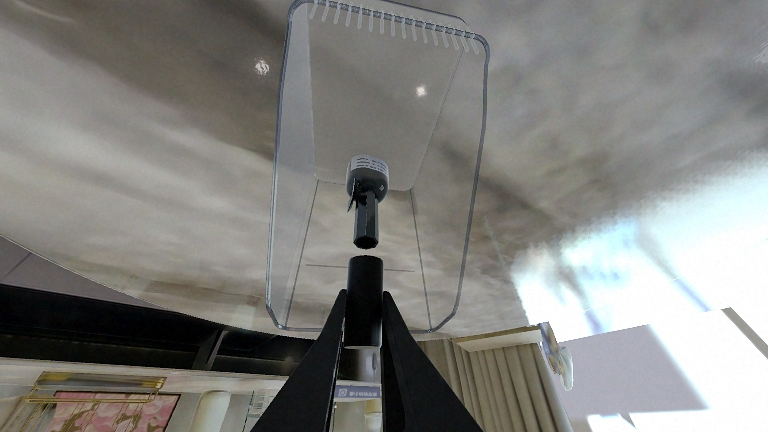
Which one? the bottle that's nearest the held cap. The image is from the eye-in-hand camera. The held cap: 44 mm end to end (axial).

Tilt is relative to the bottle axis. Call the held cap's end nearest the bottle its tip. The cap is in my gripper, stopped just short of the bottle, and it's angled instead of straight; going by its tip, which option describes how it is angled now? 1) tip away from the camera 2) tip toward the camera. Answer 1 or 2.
2
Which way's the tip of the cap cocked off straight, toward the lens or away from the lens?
Toward
